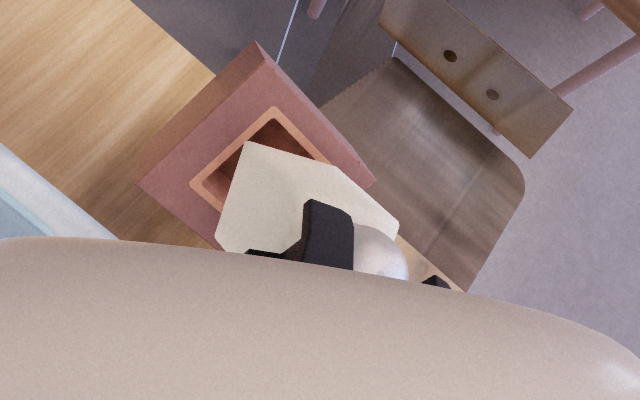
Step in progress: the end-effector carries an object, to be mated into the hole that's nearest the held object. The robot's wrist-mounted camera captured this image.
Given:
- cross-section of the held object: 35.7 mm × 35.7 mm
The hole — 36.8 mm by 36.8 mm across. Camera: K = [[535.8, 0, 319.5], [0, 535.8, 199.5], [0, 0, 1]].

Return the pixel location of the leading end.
[275, 200]
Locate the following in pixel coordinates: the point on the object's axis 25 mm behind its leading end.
[298, 223]
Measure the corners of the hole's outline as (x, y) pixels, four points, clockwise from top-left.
[199, 184], [273, 116], [337, 182], [268, 243]
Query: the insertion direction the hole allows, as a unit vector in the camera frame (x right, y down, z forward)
[-0.20, -0.43, 0.88]
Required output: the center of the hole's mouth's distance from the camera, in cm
20.2 cm
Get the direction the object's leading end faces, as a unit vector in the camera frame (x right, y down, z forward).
[-0.35, -0.28, 0.89]
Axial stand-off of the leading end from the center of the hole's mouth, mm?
14.7 mm
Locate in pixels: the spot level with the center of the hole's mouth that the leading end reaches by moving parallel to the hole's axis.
[271, 183]
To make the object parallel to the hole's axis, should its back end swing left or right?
left
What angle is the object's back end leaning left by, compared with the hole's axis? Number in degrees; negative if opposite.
-11
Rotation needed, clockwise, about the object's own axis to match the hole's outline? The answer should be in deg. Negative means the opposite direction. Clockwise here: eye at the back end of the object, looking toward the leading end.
27
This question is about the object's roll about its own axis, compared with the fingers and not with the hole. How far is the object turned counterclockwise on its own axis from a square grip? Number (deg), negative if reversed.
18
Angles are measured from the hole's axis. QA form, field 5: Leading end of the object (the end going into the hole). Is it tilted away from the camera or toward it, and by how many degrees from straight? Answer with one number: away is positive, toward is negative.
6°
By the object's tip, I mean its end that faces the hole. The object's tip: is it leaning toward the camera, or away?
away
